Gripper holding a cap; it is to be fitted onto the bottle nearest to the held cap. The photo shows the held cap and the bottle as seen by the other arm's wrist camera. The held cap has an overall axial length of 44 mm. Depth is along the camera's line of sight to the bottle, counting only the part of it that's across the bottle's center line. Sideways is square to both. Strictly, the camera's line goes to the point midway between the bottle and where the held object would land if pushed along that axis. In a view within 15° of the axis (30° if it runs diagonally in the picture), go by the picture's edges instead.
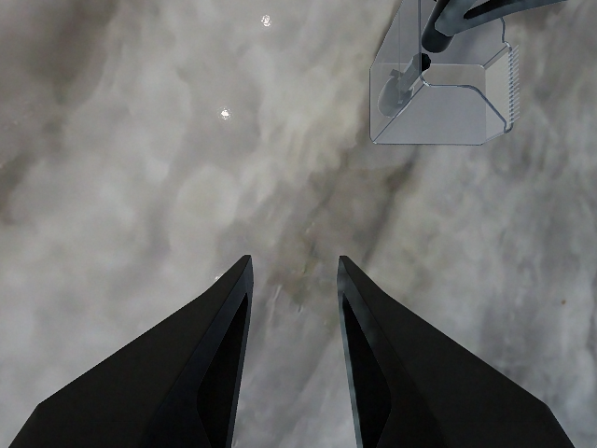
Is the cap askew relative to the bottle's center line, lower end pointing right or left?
Right
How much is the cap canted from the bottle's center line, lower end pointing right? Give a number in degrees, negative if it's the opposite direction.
10
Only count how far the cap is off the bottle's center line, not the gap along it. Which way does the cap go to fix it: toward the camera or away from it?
Away from the camera, 5.9 mm.
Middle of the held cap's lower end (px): (435, 40)
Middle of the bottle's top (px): (421, 61)
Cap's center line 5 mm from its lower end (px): (438, 34)
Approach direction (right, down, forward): [-0.02, 0.03, 1.00]
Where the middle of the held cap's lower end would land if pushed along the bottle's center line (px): (415, 66)
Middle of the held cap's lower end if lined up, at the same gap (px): (441, 34)
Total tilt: 10°
